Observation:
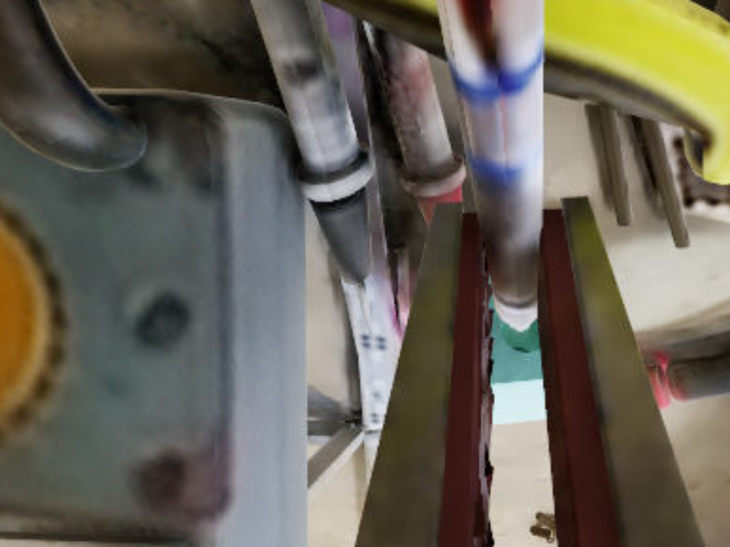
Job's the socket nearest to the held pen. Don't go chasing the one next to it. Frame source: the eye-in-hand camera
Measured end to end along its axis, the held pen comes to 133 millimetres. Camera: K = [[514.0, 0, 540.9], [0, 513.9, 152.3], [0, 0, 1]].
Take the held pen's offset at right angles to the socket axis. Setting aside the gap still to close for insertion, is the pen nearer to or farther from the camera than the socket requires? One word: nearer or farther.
nearer
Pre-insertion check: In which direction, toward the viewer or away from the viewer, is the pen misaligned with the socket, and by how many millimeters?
Toward the viewer, 2.0 mm
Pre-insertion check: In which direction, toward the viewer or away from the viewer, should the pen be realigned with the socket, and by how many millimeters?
Away from the viewer, 2.0 mm
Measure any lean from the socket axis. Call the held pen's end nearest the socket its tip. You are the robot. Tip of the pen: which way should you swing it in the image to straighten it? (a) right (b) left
b
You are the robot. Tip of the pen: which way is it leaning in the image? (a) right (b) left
a
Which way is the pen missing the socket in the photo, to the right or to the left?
It's missing it to the left.
